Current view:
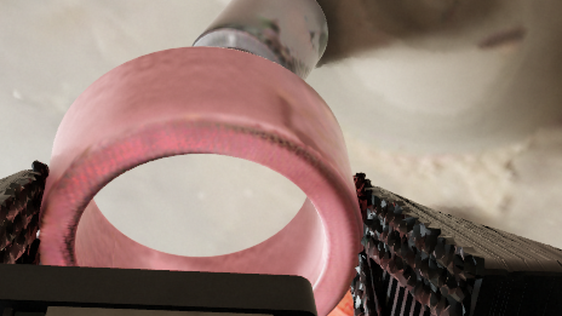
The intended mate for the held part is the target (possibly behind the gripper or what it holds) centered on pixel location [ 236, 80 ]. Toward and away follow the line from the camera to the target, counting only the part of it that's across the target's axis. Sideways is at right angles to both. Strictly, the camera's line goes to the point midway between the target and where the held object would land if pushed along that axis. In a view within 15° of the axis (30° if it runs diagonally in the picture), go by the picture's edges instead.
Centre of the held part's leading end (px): [200, 172]
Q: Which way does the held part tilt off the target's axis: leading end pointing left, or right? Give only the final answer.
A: Left
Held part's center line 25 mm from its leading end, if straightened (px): [153, 237]
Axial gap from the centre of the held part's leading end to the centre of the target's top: 18.8 mm
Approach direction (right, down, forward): [0.39, -0.58, 0.72]
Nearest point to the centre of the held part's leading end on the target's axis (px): [205, 120]
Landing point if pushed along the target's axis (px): [230, 130]
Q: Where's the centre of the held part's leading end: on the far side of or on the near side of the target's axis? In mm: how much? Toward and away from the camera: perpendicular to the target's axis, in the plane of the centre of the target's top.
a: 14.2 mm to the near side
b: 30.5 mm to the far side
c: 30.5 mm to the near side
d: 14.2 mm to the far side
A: d
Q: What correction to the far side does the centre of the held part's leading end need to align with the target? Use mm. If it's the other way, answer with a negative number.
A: -14.2
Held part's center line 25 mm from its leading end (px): [200, 243]
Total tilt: 25°
